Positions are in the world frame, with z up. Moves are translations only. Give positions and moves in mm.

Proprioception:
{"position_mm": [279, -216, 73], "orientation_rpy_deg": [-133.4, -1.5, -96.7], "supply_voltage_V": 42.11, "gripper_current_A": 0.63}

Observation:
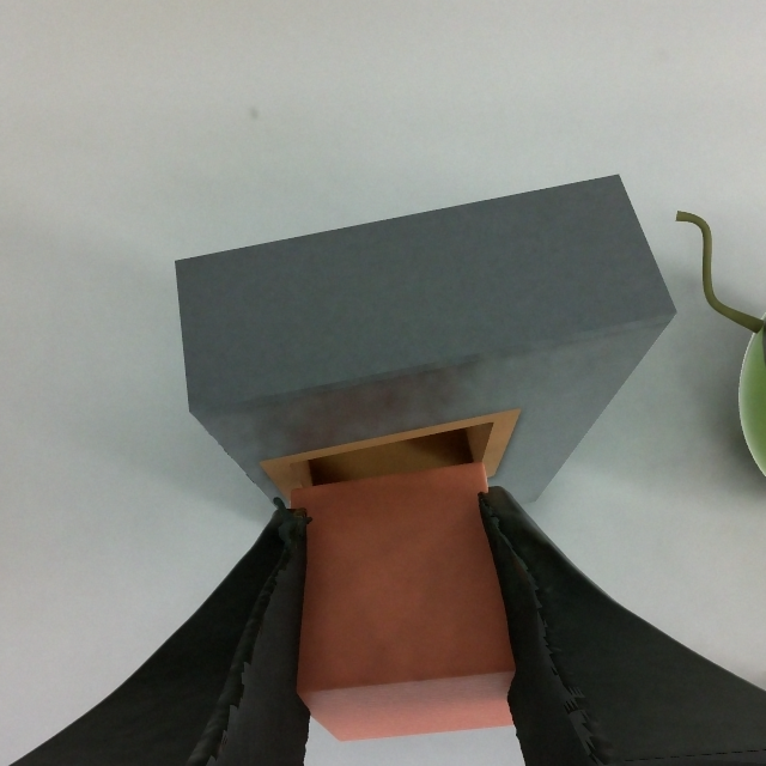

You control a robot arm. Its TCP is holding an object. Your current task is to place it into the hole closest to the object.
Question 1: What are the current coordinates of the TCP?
[279, -216, 73]
